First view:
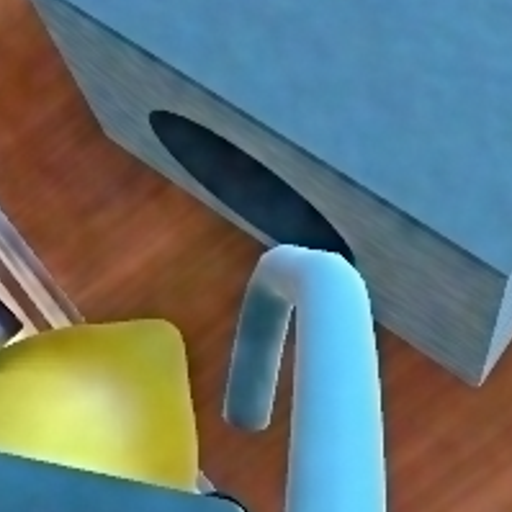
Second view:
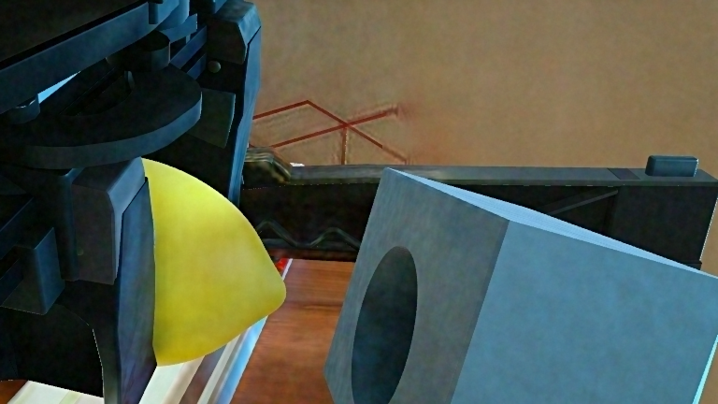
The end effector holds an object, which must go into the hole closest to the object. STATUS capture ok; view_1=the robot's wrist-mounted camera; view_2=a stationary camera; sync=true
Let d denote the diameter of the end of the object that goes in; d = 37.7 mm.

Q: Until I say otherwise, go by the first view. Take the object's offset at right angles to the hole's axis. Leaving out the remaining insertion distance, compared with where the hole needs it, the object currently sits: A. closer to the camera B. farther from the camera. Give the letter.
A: A
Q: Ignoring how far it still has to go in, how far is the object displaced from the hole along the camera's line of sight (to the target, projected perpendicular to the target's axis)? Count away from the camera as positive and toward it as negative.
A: -5 mm
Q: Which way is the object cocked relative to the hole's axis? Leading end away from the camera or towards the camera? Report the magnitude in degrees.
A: 0°
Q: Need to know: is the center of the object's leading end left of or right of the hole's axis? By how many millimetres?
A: 3 mm right
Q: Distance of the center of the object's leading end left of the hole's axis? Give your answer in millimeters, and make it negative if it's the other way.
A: -3
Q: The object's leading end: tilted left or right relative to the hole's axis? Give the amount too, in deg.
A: 1° right
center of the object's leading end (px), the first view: (173, 325)
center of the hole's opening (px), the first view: (248, 191)
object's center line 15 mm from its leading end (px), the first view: (109, 407)
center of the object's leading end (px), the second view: (285, 296)
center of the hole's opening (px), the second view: (381, 329)
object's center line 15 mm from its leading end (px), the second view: (215, 280)
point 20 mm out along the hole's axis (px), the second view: (296, 311)
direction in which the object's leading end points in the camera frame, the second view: [0.94, 0.26, 0.24]
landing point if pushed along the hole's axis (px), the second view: (390, 320)
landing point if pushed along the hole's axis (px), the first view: (269, 198)
